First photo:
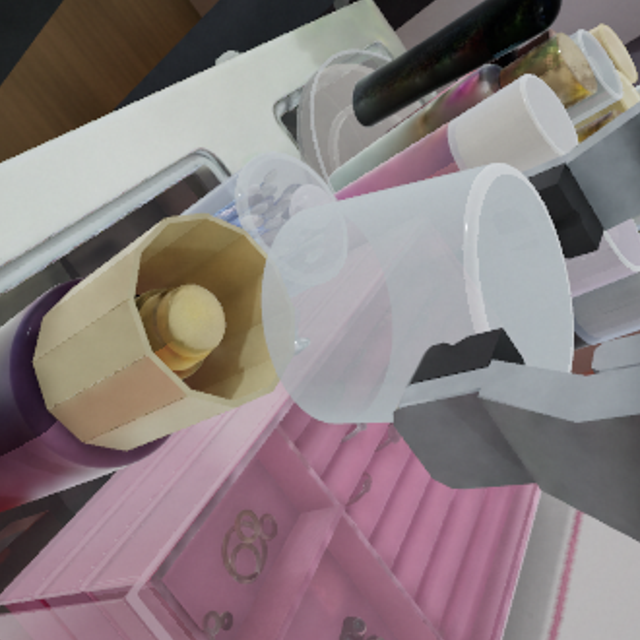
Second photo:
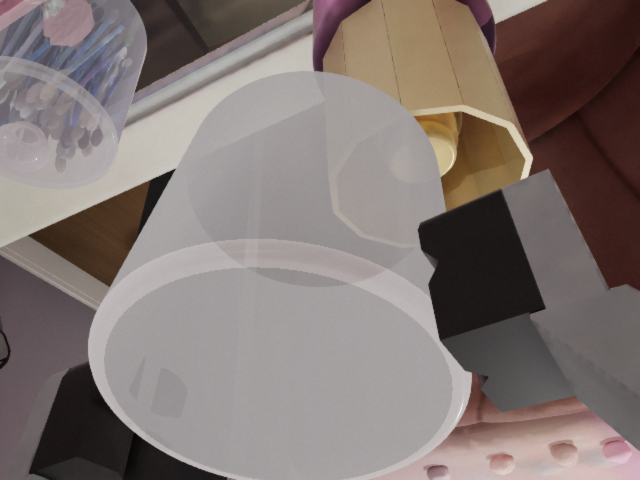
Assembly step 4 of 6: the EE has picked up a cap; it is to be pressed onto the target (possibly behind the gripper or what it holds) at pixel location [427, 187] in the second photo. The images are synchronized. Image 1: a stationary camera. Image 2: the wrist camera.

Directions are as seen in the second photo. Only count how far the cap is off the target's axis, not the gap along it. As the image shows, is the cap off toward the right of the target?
No

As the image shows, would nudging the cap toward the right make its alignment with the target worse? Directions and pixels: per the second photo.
No

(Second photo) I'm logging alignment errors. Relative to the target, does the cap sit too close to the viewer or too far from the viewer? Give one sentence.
It sits too close to the viewer.

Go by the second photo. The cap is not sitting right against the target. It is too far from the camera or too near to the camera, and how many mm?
Too near to the camera, by 11 mm.

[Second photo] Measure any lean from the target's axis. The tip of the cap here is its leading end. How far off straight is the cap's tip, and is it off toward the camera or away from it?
14°, away from the camera

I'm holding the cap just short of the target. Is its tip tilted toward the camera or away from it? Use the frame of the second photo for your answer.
Away from the camera.

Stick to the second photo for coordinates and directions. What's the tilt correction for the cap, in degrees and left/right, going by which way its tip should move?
3° left

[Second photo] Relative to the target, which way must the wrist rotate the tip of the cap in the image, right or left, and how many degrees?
Left, 3 degrees
